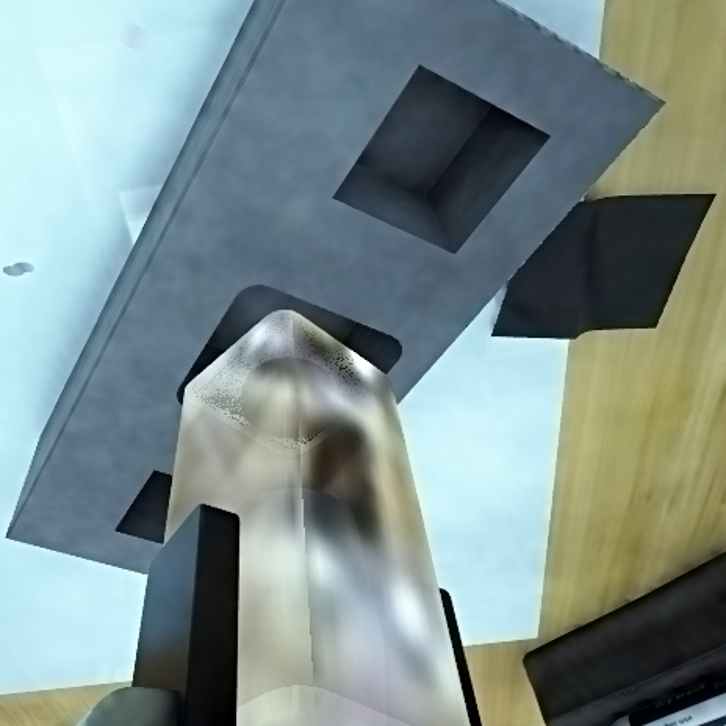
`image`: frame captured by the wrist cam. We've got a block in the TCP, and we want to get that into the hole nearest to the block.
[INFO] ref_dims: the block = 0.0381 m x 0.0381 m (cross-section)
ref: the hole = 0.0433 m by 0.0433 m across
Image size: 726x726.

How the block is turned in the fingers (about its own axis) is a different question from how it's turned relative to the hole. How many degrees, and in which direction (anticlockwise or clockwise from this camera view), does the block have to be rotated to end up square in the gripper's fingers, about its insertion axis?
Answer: 12°, anticlockwise

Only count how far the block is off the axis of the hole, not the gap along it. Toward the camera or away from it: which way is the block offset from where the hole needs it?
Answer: Away

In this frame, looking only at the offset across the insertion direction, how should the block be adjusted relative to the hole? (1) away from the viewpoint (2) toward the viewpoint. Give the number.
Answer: 2

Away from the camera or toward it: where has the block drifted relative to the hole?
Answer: Away from it

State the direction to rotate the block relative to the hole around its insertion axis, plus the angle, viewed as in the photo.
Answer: counterclockwise, 14°
